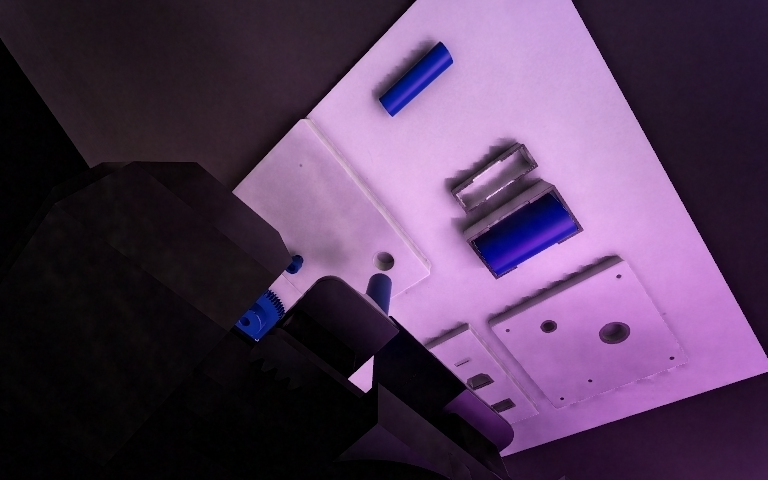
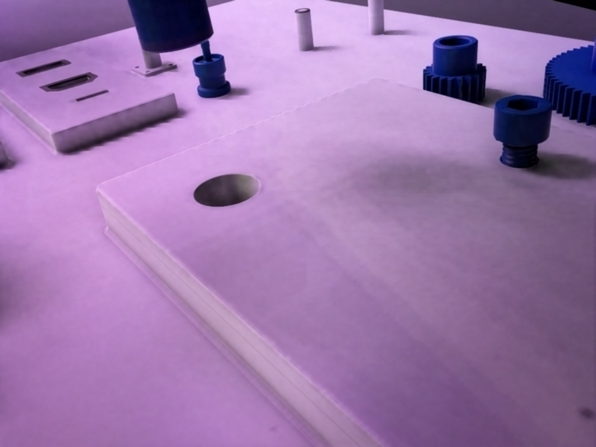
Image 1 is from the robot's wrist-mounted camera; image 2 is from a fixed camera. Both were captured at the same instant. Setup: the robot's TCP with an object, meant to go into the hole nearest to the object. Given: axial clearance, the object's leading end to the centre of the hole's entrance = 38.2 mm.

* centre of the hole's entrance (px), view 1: [383, 261]
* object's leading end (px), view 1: [380, 283]
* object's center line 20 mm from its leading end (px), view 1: [377, 300]
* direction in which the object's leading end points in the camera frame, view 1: [0.09, -0.37, 0.92]
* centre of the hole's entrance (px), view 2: [226, 189]
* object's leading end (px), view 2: [178, 42]
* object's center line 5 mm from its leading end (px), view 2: [172, 18]
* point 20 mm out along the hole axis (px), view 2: [212, 115]
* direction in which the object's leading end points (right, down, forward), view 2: [0.17, 0.84, 0.52]
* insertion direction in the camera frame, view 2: [0.11, 0.84, 0.53]
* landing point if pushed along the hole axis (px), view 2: [211, 194]
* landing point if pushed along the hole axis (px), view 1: [388, 259]

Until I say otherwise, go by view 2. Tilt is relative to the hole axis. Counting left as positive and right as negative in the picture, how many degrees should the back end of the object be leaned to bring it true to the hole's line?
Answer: -3°

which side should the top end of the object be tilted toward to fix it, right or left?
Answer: right

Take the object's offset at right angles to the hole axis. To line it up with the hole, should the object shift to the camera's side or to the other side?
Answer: the other side

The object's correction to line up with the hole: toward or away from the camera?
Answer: Away
